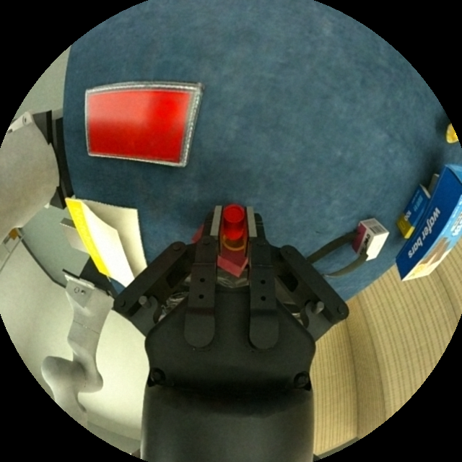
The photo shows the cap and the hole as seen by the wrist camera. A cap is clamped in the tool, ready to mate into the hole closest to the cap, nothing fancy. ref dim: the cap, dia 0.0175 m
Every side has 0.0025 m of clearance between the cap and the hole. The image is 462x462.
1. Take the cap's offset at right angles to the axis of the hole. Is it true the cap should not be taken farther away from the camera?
Yes
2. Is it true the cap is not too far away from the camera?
No
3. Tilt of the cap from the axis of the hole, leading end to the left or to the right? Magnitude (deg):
1° right
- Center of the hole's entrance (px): (235, 237)
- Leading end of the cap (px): (233, 231)
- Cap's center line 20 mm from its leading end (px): (233, 220)
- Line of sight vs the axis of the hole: 26°
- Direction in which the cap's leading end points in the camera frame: [-0.01, 0.47, 0.88]
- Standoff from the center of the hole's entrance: 6.6 mm
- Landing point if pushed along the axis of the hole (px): (233, 234)
